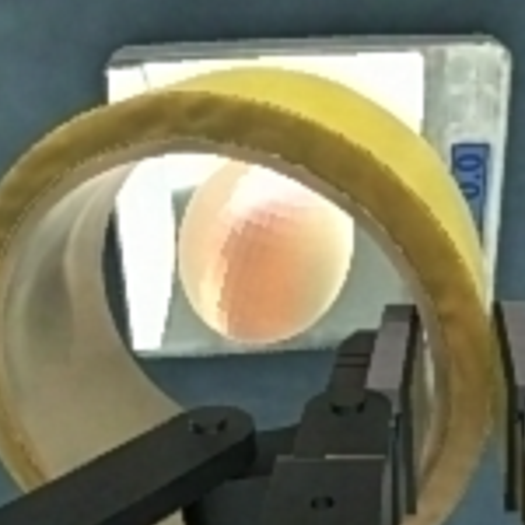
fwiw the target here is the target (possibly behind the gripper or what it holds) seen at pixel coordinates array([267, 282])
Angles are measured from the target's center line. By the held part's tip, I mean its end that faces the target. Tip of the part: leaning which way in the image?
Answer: Right
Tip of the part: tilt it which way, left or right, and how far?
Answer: 13° to the left
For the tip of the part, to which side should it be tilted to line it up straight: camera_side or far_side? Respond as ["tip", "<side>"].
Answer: ["tip", "camera_side"]
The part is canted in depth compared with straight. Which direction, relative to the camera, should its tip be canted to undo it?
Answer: Toward the camera
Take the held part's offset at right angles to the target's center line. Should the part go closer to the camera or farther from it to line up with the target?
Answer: Farther
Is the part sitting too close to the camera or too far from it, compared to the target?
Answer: Too close
